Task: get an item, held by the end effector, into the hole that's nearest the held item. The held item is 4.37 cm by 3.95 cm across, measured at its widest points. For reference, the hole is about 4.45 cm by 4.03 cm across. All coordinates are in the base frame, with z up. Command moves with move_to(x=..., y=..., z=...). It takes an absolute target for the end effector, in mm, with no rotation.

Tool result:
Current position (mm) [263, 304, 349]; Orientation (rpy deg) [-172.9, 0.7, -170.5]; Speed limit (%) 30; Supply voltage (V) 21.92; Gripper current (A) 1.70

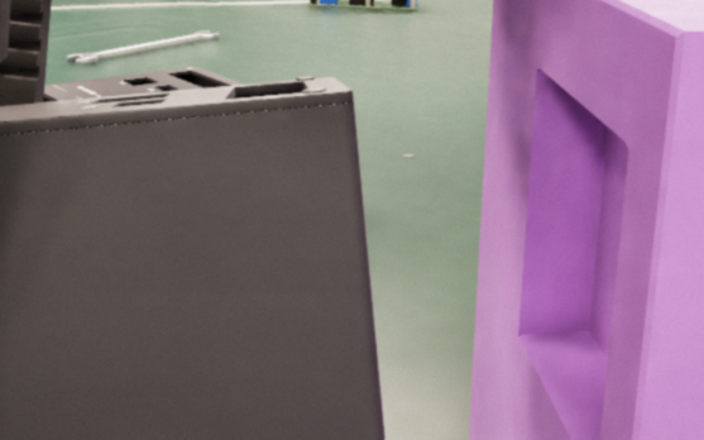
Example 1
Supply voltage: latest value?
21.92 V
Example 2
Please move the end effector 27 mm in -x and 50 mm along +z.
move_to(x=236, y=304, z=399)
